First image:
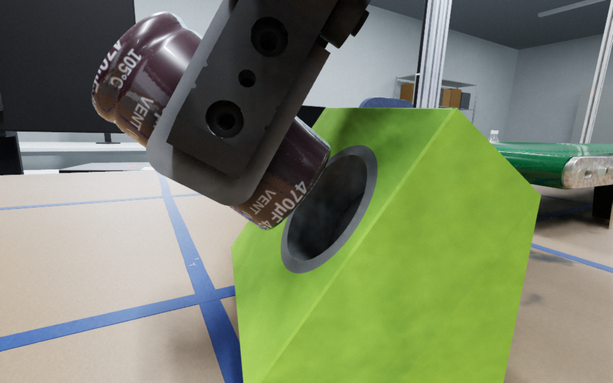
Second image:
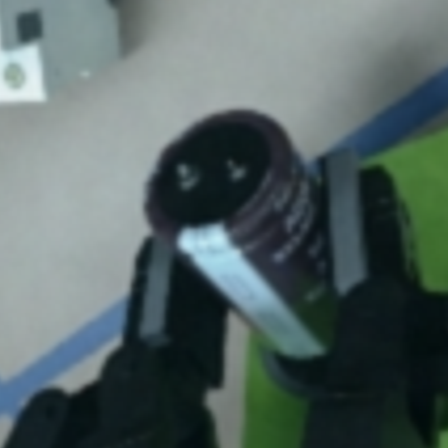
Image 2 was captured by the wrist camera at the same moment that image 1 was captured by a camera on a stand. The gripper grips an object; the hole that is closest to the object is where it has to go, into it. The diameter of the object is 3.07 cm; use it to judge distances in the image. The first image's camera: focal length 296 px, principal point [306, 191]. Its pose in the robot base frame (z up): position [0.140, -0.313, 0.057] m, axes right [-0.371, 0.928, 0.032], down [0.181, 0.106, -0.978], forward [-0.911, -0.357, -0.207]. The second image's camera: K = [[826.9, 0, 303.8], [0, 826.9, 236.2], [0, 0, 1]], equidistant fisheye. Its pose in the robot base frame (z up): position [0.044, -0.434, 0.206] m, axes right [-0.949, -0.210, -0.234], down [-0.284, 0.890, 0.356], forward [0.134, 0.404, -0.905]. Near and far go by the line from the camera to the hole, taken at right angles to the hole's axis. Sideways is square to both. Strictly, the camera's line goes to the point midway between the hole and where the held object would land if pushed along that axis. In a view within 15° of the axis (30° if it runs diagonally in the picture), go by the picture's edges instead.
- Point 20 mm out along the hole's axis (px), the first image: [267, 169]
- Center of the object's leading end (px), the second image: [313, 297]
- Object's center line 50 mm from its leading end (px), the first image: [140, 66]
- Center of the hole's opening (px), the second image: [334, 316]
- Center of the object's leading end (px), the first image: [297, 188]
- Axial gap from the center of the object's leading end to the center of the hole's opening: 9.9 mm
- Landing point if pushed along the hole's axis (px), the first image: [323, 204]
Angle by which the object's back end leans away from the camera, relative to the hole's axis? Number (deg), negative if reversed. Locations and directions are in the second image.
-8
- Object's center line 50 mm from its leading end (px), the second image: [212, 173]
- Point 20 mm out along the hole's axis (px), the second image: [291, 274]
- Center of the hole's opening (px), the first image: [322, 205]
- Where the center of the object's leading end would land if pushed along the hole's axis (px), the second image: [333, 317]
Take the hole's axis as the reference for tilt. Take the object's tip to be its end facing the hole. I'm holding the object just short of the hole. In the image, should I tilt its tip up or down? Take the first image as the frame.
Up
